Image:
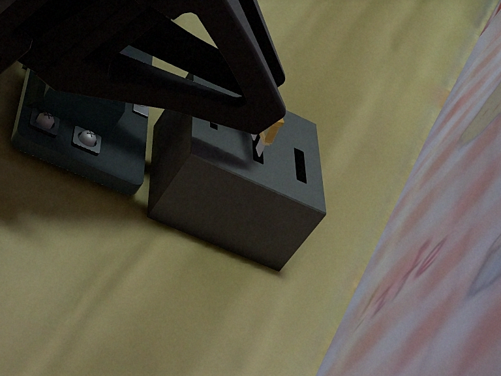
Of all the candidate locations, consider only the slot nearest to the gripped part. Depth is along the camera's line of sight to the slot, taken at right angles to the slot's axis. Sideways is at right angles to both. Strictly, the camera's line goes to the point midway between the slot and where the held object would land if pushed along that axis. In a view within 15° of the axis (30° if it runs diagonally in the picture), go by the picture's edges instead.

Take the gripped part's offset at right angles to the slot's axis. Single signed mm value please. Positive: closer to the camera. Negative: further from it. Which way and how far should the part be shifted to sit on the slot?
-2.9
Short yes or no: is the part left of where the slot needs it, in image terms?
Yes
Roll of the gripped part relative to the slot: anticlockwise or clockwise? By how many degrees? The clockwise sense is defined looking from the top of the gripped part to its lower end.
anticlockwise, 11°
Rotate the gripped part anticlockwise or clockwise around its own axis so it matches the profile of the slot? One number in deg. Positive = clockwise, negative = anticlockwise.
11
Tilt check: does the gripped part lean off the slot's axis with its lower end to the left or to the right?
right
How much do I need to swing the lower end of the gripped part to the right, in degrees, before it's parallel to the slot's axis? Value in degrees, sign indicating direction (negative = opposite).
-10
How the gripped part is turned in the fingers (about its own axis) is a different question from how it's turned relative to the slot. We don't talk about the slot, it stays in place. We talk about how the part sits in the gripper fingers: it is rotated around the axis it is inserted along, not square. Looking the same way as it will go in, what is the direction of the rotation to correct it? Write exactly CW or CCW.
CW
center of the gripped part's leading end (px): (255, 144)
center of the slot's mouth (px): (257, 146)
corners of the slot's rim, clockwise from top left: (251, 127), (262, 132), (263, 164), (253, 159)
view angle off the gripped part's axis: 56°
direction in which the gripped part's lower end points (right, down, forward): [-0.34, 0.73, 0.59]
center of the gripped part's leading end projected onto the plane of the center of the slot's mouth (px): (252, 147)
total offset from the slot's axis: 0.31 cm
